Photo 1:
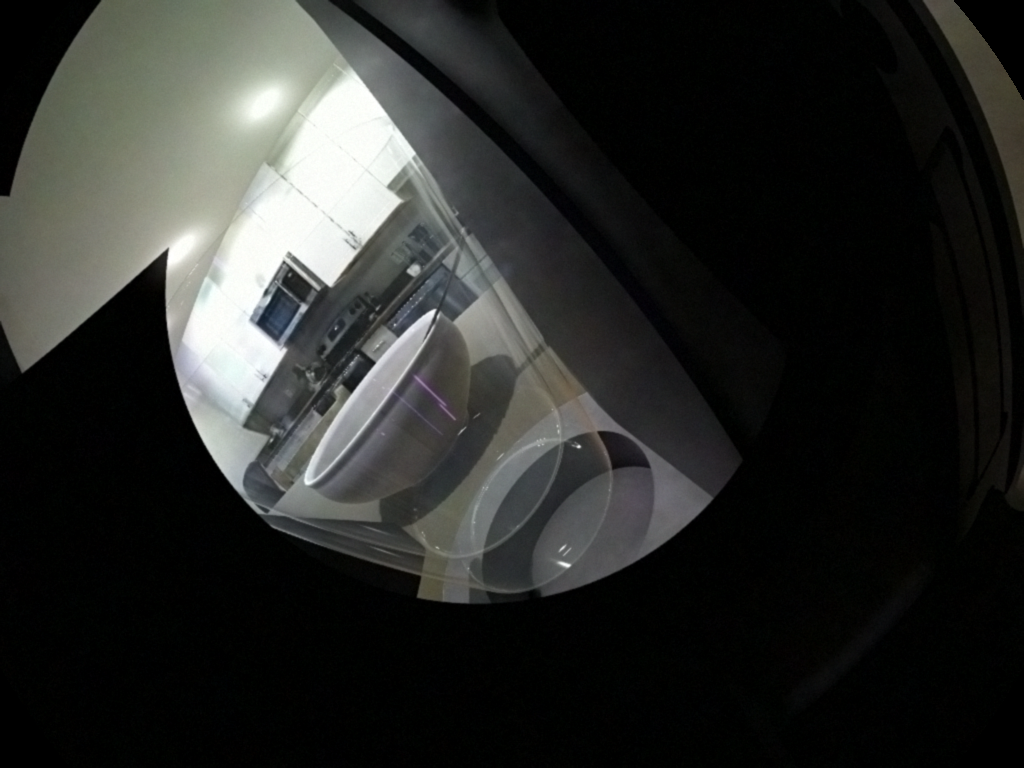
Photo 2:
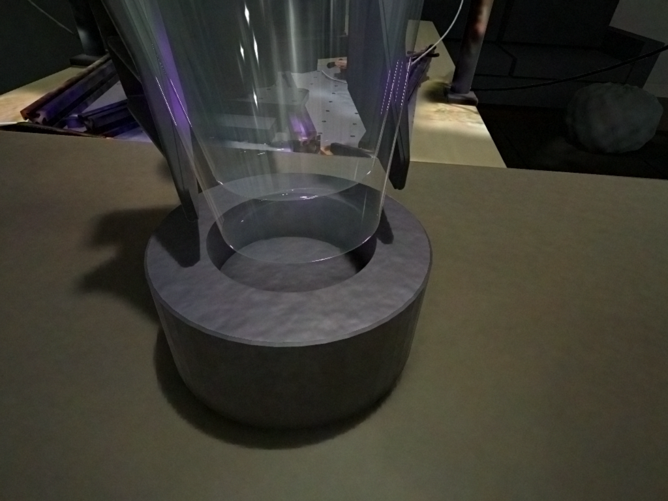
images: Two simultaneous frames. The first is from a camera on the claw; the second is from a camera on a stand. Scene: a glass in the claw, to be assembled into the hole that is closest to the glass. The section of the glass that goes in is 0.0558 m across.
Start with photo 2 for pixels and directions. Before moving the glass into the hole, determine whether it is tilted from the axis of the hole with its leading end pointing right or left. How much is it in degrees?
5 degrees right

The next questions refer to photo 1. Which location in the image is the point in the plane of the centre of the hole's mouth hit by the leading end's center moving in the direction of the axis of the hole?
(546, 516)

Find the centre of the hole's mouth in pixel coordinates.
(557, 520)

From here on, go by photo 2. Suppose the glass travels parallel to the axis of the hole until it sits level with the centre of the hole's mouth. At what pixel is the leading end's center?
(301, 240)

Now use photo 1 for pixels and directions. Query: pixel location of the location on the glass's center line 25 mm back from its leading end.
(463, 454)

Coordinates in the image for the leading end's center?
(529, 503)

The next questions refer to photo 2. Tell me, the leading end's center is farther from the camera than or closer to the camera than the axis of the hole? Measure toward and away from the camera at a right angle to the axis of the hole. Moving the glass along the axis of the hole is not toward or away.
closer

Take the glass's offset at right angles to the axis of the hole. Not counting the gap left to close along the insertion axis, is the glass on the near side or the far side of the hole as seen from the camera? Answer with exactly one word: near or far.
near

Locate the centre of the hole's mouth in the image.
(293, 234)

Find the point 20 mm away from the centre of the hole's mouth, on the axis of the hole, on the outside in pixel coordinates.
(291, 181)

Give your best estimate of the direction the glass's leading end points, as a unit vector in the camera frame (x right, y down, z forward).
[0.05, 0.85, 0.52]

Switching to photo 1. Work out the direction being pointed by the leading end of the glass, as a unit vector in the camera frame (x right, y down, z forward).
[0.62, 0.61, 0.50]

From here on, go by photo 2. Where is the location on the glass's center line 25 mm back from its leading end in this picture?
(293, 145)

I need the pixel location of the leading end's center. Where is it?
(301, 222)

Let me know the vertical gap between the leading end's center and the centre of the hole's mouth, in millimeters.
7.1

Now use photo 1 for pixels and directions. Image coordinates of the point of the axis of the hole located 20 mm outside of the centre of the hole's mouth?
(503, 483)

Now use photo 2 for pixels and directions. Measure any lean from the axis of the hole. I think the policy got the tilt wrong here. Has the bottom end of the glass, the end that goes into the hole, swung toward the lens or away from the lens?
toward

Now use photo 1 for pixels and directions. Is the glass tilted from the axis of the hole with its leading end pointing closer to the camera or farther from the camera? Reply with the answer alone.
farther

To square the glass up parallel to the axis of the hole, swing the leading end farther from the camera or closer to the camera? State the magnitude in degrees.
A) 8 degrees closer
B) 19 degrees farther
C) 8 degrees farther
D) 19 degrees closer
A
